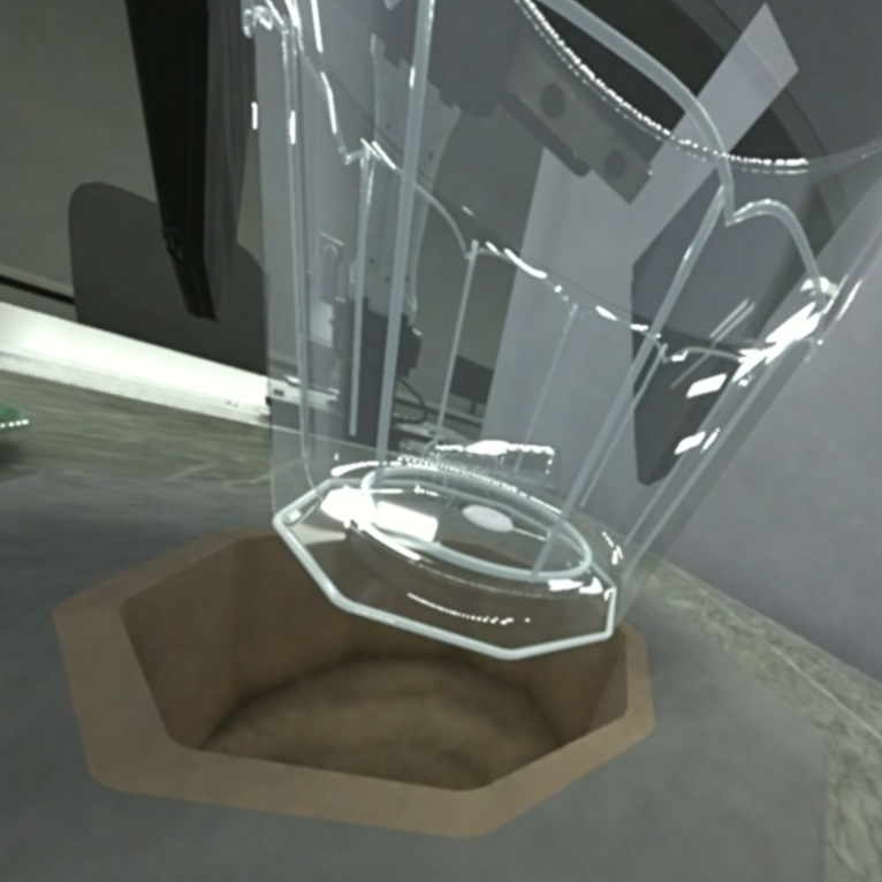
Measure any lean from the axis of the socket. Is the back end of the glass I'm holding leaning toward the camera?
Yes.
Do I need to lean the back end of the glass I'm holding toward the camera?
No.
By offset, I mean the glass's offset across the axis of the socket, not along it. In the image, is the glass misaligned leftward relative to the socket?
No
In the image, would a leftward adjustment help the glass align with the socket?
Yes
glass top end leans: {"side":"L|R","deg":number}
{"side":"R","deg":4}
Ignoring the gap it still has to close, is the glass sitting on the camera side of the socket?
No
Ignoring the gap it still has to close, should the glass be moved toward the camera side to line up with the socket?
Yes
